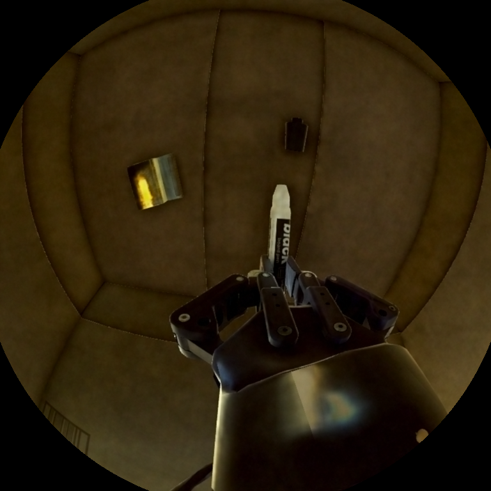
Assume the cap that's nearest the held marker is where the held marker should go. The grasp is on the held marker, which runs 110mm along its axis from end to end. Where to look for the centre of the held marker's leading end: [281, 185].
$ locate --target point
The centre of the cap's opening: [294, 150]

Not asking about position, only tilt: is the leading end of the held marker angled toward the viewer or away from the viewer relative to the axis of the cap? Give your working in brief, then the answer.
If it were straight, the held marker would be seen about 100° from end-on
It's seen about 79° from end-on
Its tail end leans 100 - 79 = 21° toward the viewer, so its leading end points away from the viewer
Final answer: Away
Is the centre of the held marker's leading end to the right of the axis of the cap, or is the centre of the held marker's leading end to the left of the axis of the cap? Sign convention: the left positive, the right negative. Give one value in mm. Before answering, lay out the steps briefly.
Leading end at [281, 185], cap at [294, 150]
Gap along the axis ≈ 31.8 mm
Pushed straight in, it lands at [285, 148]
Its miss has a component of 8.6 px to the left
Scale that way ≈ 1.22 px/mm
Offset = 8.6 / 1.22 = 7.0 mm
Final answer: 7.0
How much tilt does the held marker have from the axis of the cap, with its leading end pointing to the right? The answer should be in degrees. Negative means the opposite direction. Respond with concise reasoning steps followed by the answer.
Leading end at [281, 185]
50 mm back along its center line: [278, 243]
If it were straight, that would be at [274, 237]
The difference has a component of 5.3 px to the right
At about 1.1 px/mm, that's 5.3 / 1.1 = 4.8 mm
Its tail end leans asin(4.8 / 50) = 6° that way, so its leading end points to the left
Final answer: -6
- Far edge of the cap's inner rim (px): [294, 150]
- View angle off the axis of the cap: 88 degrees
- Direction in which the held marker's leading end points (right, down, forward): [0.04, -0.99, -0.15]
